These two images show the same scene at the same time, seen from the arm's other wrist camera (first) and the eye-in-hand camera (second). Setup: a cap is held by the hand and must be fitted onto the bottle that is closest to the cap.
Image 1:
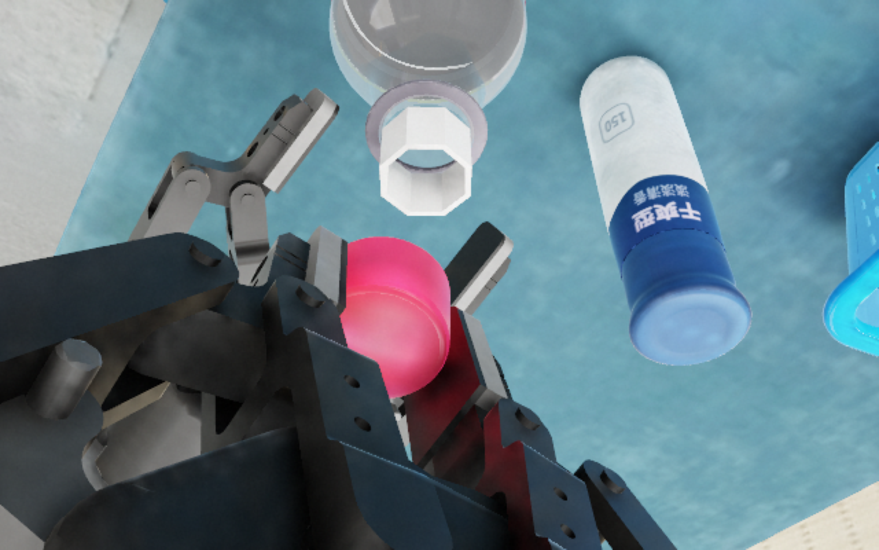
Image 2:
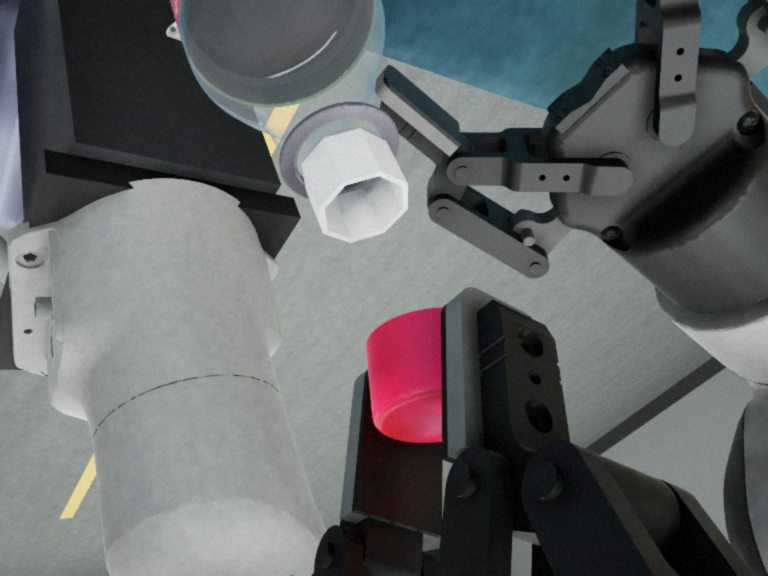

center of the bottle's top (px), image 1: (425, 181)
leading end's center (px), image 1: (383, 295)
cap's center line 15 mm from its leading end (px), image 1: (378, 334)
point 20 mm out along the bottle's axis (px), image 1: (424, 235)
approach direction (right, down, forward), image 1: [0.00, -0.71, 0.70]
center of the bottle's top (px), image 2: (364, 209)
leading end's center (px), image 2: (430, 341)
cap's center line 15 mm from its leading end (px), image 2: (439, 402)
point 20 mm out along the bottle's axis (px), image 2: (392, 270)
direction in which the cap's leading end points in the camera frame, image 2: [-0.10, -0.83, 0.55]
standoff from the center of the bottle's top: 36.1 mm
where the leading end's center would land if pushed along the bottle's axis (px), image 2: (378, 228)
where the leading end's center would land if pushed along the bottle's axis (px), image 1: (390, 191)
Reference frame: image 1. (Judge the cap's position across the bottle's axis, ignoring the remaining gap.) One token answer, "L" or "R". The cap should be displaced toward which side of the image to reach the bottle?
R
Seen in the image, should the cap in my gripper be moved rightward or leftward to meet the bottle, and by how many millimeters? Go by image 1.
Rightward, 8.8 mm
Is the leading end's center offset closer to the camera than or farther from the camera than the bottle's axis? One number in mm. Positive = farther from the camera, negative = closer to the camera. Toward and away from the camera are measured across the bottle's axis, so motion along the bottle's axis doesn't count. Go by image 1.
+3.8
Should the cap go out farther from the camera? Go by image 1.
No
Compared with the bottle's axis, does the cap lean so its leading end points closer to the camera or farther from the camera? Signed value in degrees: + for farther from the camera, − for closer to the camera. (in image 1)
+14
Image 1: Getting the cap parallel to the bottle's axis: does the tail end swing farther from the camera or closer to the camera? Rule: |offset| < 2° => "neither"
farther
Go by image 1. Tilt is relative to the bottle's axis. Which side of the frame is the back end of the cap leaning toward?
Left
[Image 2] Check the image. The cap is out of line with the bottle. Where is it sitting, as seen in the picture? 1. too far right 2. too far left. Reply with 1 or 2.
1
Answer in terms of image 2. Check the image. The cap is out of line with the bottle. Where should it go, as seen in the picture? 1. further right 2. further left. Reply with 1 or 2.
2
